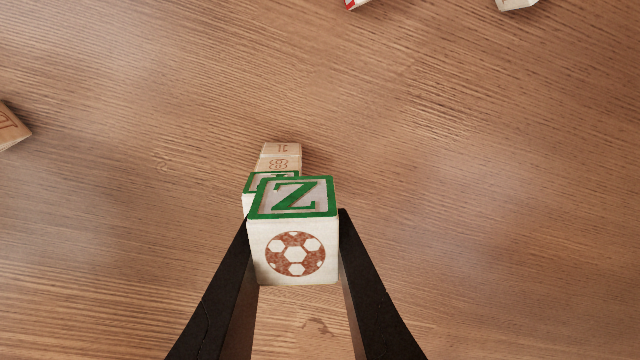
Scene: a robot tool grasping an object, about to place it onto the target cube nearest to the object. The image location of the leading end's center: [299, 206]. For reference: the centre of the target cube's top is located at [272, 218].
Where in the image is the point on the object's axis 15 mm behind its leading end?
[297, 228]
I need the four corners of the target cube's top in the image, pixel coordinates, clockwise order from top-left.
[240, 194], [300, 191], [302, 240], [247, 243]
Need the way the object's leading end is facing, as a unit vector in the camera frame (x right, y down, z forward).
[-0.02, -0.47, 0.88]
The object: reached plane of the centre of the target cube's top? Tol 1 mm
no
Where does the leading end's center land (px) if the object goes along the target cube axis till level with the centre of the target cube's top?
[298, 184]
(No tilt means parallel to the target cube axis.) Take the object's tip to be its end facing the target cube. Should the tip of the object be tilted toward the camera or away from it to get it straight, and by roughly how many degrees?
Away from the camera, 4°
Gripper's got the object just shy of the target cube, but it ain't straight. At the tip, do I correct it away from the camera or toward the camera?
Away
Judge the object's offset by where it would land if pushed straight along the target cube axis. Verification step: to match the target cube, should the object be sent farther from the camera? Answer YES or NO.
YES
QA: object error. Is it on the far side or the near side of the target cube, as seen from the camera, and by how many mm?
Near side, 21 mm
